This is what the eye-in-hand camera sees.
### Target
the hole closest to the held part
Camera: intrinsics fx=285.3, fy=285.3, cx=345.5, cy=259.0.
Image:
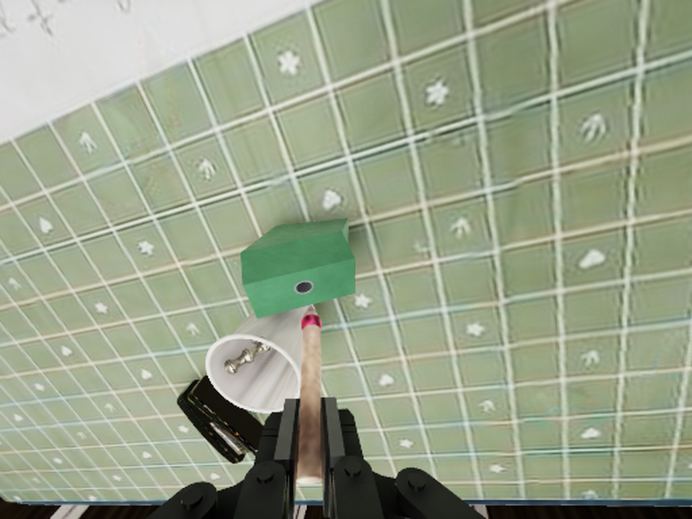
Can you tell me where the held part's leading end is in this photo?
(310, 304)
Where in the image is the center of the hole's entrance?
(304, 287)
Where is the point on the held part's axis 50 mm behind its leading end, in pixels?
(310, 380)
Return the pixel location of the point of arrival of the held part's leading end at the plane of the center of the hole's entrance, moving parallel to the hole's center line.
(306, 291)
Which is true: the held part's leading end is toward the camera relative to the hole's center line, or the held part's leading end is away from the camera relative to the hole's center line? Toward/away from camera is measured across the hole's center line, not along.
Away
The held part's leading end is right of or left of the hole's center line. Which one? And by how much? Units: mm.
Right, 1 mm
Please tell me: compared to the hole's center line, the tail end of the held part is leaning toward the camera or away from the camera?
Toward
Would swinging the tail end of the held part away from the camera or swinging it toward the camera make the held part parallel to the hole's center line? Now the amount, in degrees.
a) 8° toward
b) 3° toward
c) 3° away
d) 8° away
c
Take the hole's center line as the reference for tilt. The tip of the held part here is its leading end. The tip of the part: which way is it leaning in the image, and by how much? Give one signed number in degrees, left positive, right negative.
-12°
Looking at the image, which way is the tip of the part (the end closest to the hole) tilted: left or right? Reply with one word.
right
